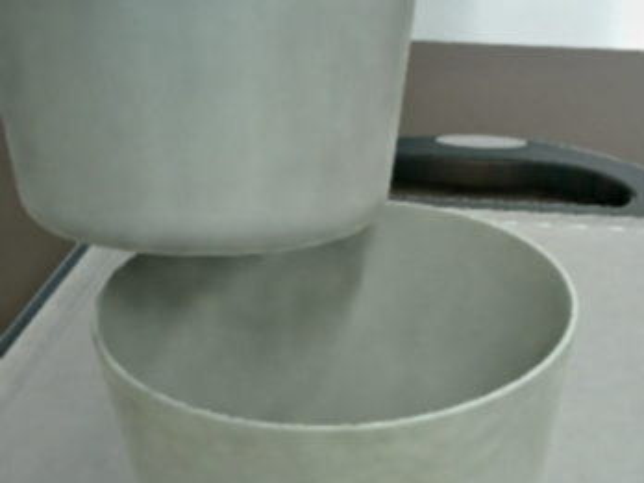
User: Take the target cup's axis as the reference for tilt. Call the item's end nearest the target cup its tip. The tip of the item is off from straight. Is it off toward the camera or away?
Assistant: toward
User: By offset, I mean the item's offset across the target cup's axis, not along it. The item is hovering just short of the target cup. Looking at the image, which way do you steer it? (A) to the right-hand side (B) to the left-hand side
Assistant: A
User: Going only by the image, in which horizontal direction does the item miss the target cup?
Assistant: Leftward
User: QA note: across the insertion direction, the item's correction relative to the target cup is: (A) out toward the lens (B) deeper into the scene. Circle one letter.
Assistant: A
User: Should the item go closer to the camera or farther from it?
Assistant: Closer
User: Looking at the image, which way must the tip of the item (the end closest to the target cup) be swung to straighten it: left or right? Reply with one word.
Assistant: right
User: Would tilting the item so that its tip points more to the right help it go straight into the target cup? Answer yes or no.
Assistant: yes
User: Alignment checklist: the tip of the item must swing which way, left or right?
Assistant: right
